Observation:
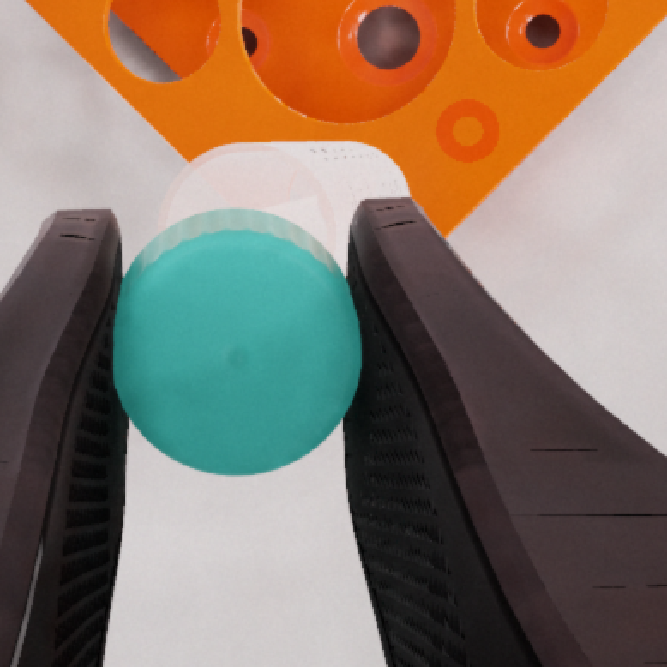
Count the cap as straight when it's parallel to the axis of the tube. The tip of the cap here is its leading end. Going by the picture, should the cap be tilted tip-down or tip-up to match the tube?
tip-down
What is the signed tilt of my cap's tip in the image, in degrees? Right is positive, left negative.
-14°
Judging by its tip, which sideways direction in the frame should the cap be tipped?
Right
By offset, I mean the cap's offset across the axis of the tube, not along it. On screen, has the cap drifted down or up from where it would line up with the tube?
Down
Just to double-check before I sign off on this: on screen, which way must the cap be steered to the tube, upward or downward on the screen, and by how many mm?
Upward, 7.7 mm
